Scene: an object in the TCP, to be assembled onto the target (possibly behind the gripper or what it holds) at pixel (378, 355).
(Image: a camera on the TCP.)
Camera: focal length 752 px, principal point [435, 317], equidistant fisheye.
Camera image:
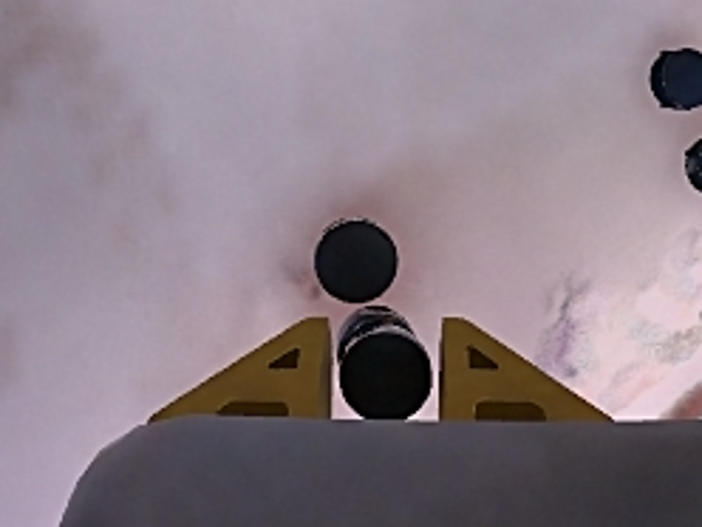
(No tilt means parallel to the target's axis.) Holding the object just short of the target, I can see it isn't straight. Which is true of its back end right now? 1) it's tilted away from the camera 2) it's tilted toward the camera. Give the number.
2
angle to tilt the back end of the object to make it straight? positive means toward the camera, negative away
-6°
